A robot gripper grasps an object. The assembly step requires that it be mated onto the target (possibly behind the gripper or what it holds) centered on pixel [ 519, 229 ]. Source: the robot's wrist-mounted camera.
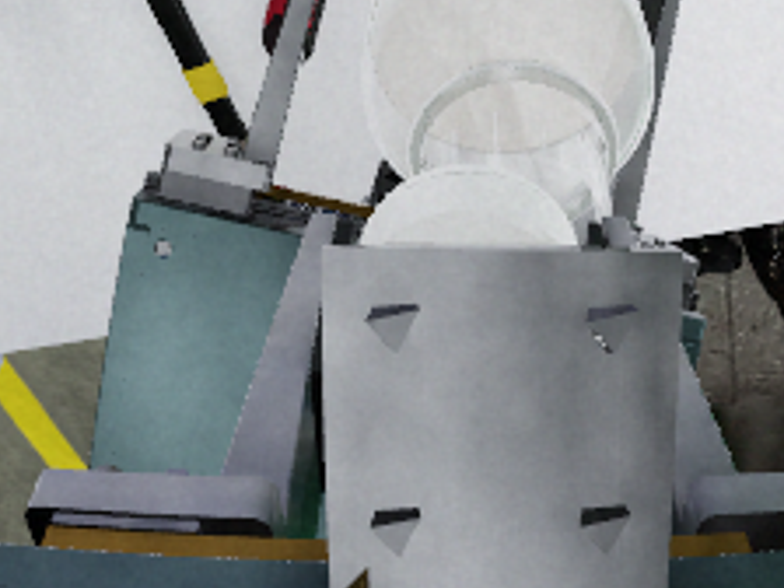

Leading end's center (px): (467, 264)
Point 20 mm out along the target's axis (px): (525, 308)
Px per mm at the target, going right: 5.7
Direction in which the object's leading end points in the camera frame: [-0.07, -0.46, 0.89]
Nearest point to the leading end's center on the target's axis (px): (521, 253)
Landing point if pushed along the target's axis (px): (467, 239)
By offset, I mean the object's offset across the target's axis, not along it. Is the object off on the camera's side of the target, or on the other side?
the other side
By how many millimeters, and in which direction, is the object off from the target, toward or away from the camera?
2 mm away from the camera
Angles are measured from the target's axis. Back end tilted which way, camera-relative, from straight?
Toward the camera.
